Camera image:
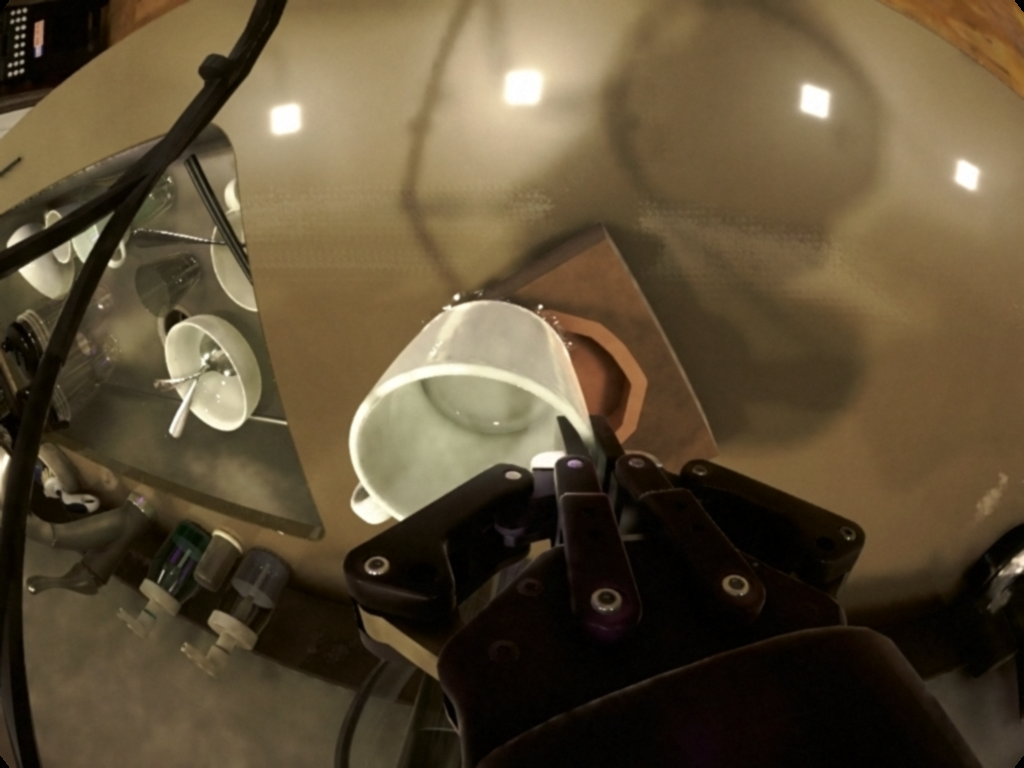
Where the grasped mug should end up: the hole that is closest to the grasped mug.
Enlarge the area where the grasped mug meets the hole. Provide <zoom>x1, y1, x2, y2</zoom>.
<zoom>210, 160, 720, 670</zoom>
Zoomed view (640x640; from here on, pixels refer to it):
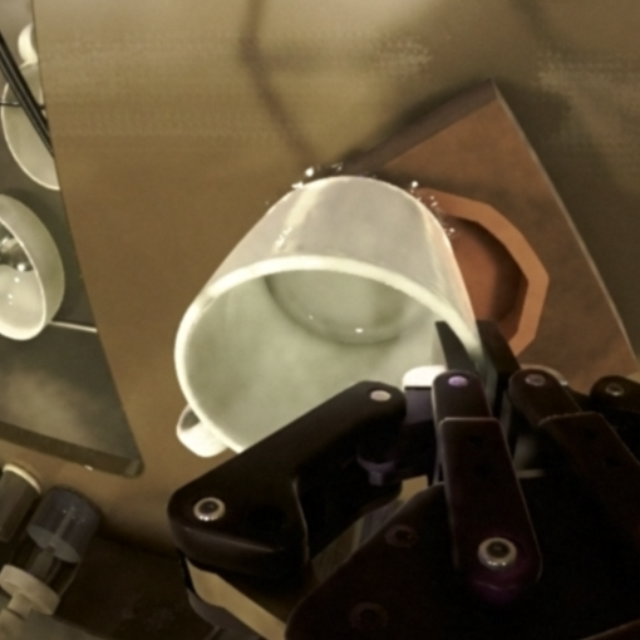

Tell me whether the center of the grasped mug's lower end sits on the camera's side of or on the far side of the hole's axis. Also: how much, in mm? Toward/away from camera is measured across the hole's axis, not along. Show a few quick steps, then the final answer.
Leading end at (354, 261), hole at (426, 302)
Gap along the axis ≈ 6.0 mm
Pushed straight in, it lands at (357, 253)
Its miss has a component of 32.6 px towards the camera
Scale that way ≈ 2.15 px/mm
Offset = 32.6 / 2.15 = 15.2 mm
Final answer: 15.2 mm to the camera's side

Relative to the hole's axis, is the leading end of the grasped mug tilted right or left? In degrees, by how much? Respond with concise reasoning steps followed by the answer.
Leading end at (354, 261)
50 mm back along its center line: (337, 348)
If it were straight, that would be at (326, 342)
The difference has a component of 12.0 px right
At about 3.28 px/mm, that's 12.0 / 3.28 = 3.7 mm
Its back end leans asin(3.7 / 50) = 4° that way, so its leading end points left
Final answer: 4° left

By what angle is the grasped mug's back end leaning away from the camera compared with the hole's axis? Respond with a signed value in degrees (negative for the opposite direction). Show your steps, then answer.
Leading end at (354, 261)
50 mm back along its center line: (337, 348)
If it were straight, that would be at (326, 342)
The difference has a component of 3.6 px away from the camera
At about 2.51 px/mm, that's 3.6 / 2.51 = 1.4 mm
Its back end leans asin(1.4 / 50) = 2° that way, so its leading end points towards the camera
Final answer: 2

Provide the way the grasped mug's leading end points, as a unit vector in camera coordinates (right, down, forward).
[0.07, -0.56, 0.83]

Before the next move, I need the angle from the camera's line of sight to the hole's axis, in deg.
34
